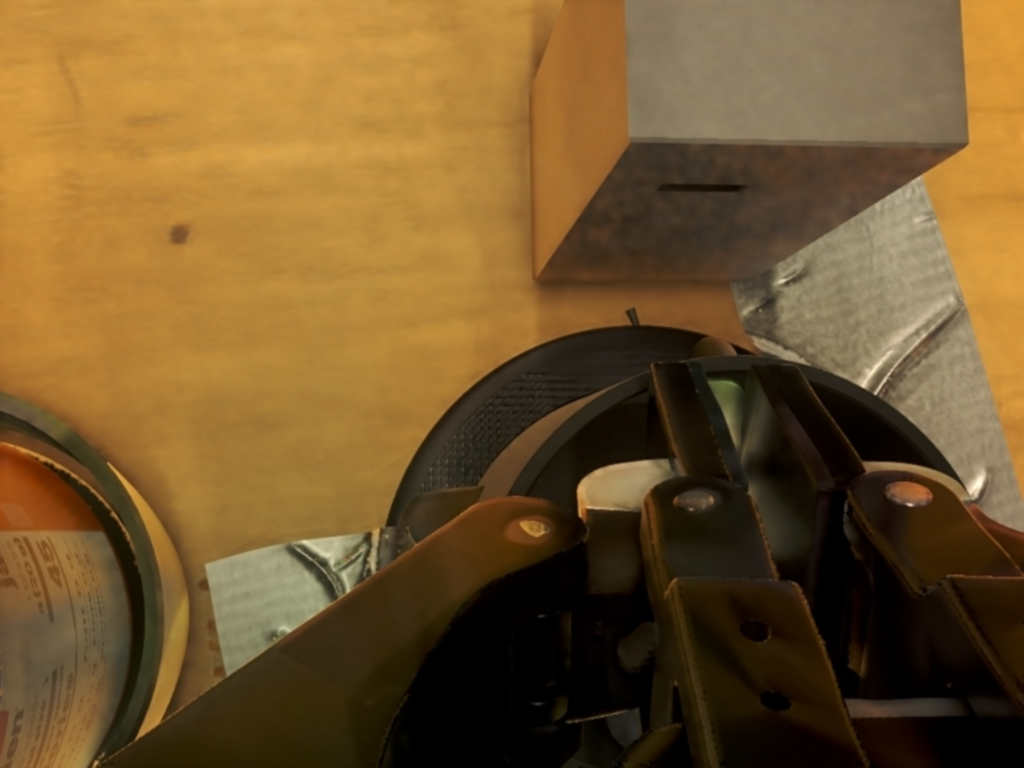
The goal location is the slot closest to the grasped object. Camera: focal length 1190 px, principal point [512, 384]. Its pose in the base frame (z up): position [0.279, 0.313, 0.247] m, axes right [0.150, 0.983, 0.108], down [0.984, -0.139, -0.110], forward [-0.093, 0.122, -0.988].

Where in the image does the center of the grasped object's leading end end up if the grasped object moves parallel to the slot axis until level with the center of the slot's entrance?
[706, 193]

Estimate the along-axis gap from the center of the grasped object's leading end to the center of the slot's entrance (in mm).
27.9

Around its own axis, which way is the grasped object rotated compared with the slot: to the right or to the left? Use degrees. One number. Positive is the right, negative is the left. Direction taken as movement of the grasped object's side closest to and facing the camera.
-14

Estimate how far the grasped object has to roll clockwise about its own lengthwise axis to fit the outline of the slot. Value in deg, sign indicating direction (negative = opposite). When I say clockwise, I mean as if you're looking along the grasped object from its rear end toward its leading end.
14

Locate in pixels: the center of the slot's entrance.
[702, 188]

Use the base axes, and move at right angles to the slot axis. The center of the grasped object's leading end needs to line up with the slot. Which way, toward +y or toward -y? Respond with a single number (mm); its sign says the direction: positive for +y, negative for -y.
-1.4

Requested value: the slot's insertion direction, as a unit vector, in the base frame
[-0.99, 0.13, 0.00]

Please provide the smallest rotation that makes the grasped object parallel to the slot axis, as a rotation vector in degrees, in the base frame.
[0, 0, 0]

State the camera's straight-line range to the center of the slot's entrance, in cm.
18.0 cm

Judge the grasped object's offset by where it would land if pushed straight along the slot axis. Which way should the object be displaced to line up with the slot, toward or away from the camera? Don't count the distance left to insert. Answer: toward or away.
toward

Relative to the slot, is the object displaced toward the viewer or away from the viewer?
Away from the viewer

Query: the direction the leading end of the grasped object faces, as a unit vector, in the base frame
[-0.99, 0.14, 0.00]

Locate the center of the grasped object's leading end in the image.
[712, 378]

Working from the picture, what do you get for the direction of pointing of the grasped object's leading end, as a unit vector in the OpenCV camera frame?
[-0.01, -0.99, 0.10]
